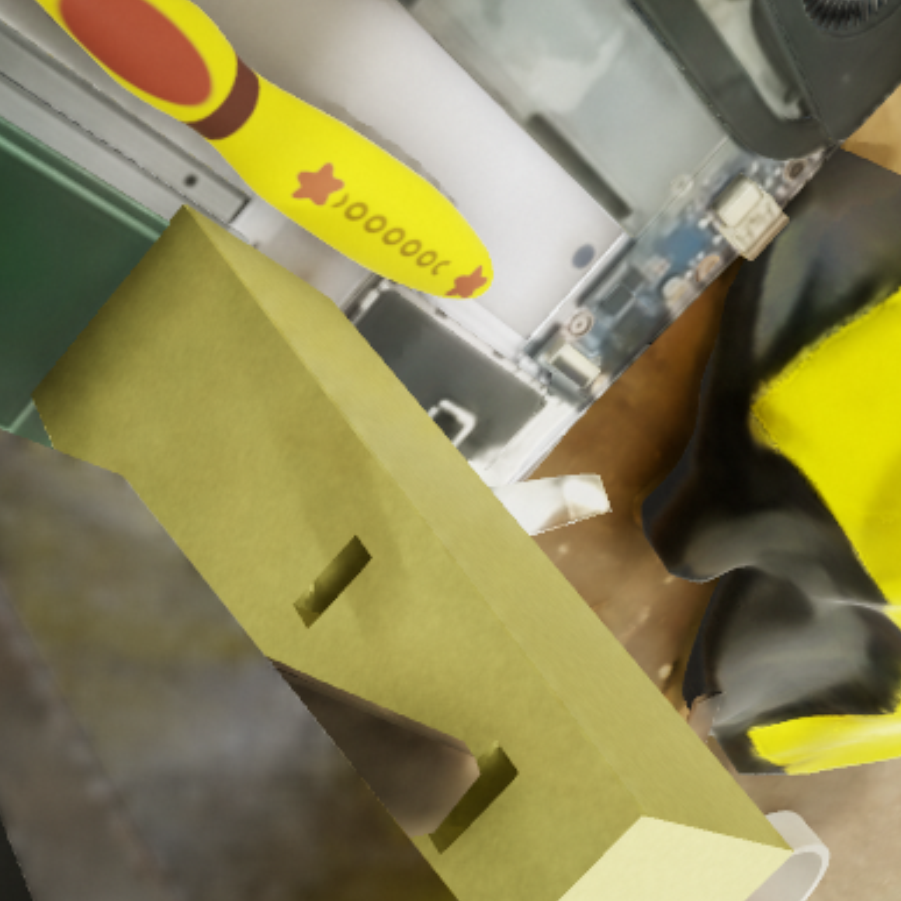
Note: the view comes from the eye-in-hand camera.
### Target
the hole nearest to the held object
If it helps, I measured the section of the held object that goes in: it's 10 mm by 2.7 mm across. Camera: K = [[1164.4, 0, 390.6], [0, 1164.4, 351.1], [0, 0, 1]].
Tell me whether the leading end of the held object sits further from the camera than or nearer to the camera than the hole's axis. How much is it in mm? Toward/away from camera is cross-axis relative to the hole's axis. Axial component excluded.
nearer, 0.6 mm

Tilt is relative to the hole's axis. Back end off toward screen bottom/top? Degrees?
Toward screen top, 5°

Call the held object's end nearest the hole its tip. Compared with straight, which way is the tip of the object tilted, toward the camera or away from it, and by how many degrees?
Toward the camera, 8°

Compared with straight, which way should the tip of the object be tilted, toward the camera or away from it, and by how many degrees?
Away from the camera, 8°

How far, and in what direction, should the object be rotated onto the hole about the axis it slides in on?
5 degrees clockwise

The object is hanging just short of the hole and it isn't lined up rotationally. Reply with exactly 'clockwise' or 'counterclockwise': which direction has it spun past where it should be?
counterclockwise

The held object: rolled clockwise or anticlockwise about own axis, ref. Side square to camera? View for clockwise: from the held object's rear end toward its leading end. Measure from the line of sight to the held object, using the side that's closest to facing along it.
clockwise

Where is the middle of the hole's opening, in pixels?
(468, 797)

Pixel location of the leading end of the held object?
(452, 795)

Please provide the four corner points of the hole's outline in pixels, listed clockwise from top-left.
(496, 739), (519, 774), (440, 856), (419, 819)

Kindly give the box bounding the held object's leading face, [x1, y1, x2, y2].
[417, 750, 487, 840]

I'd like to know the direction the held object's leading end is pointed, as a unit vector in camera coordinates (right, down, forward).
[0.67, 0.45, 0.59]

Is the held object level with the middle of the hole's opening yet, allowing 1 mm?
no

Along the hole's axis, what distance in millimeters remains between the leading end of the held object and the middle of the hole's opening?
3.7 mm

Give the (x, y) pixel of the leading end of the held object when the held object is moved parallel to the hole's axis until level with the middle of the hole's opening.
(473, 799)

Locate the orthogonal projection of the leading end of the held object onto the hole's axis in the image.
(447, 793)
